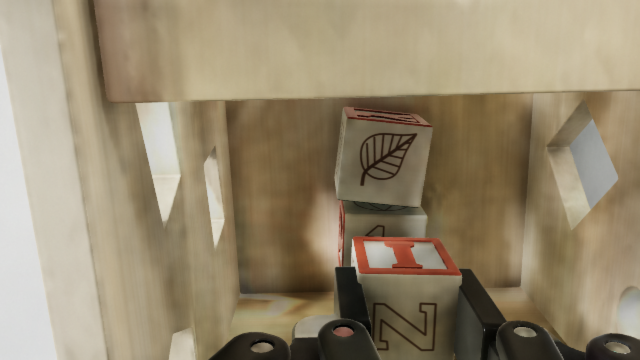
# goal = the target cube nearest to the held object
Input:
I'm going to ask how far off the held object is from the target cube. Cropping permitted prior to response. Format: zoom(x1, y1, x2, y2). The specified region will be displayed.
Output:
zoom(290, 170, 480, 360)
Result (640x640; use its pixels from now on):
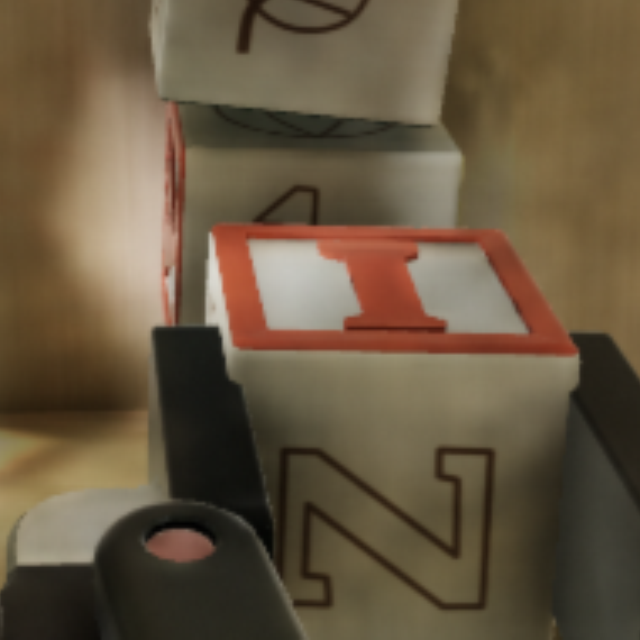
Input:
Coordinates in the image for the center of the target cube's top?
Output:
(316, 282)
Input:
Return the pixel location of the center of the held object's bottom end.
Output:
(348, 366)
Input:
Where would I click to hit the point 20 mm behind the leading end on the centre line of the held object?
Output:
(379, 460)
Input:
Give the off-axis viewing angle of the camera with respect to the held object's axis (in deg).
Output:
26
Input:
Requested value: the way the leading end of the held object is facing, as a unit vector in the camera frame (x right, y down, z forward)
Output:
[-0.01, -0.25, 0.97]
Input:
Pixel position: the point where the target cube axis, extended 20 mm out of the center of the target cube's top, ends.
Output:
(340, 360)
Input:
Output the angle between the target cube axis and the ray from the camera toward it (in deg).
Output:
23
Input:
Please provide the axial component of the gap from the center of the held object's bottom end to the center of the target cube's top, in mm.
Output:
14.6
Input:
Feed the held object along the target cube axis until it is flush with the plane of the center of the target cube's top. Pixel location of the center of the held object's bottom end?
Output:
(330, 309)
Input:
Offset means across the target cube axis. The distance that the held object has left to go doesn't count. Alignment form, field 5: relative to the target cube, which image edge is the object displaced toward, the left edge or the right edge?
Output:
Right edge
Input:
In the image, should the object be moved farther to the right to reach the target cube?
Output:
No
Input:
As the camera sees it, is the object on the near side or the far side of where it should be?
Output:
the far side
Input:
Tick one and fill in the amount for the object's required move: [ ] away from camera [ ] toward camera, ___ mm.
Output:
Toward camera, 3.5 mm
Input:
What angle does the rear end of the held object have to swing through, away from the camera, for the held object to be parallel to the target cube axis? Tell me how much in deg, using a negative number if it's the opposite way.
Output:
0
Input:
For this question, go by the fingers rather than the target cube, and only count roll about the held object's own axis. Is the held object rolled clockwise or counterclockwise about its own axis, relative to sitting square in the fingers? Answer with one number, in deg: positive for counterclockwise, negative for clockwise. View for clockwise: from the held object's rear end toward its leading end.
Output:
-1
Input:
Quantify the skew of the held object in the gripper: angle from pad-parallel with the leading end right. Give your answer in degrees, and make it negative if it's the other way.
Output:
0
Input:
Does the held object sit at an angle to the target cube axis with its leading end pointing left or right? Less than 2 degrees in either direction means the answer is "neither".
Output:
neither
